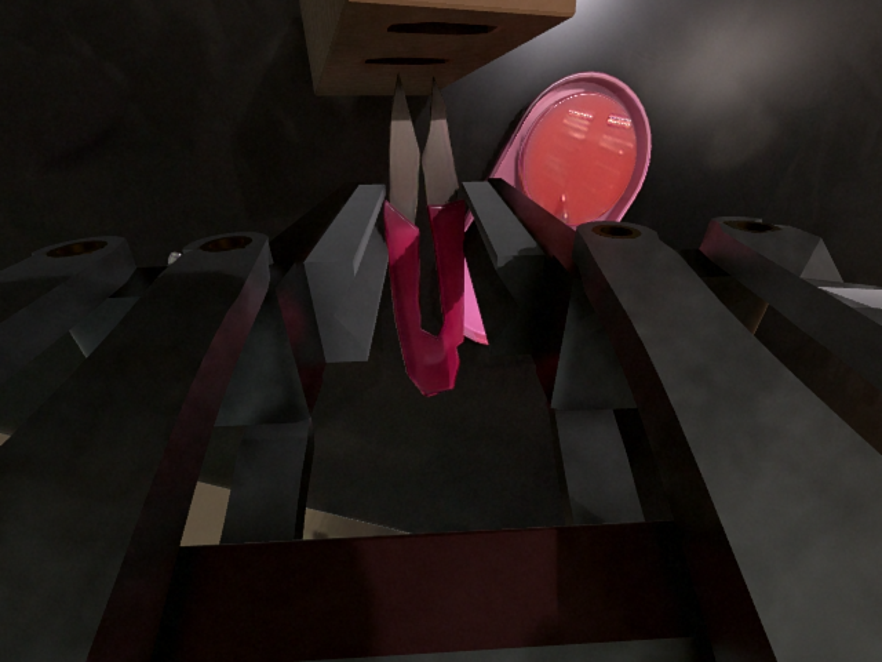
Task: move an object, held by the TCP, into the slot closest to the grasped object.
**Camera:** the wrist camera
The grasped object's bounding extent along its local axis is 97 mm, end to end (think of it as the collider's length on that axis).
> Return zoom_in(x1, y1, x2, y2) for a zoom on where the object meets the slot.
zoom_in(270, 0, 580, 310)
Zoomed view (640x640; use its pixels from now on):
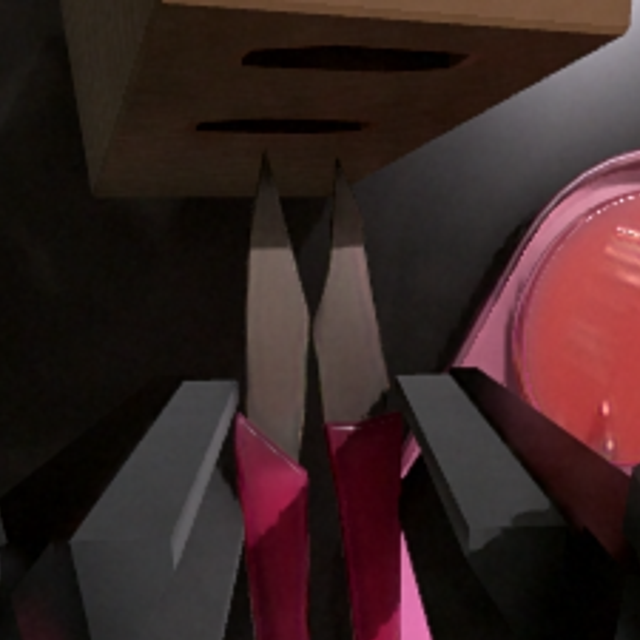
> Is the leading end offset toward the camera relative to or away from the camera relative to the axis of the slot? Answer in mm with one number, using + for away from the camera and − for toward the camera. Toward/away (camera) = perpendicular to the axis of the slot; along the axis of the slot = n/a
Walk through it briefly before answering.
Leading end at (300, 149), slot at (285, 126)
Gap along the axis ≈ 3.0 mm
Pushed straight in, it lands at (298, 120)
Its miss has a component of 4.8 px toward the camera
Scale that way ≈ 2.04 px/mm
Offset = 4.8 / 2.04 = 2.4 mm
So: -2.4
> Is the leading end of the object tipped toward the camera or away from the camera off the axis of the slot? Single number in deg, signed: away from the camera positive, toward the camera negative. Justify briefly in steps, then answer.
If it were straight, the object would be seen about 79° from end-on
It's seen about 79° from end-on
Its back end leans 79 - 79 = 0°
So: 0
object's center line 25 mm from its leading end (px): (314, 365)
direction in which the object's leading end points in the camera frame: [-0.05, -0.92, -0.40]
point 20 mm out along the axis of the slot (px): (298, 302)
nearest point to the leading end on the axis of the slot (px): (287, 154)
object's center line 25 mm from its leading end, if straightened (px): (315, 365)
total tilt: 1°
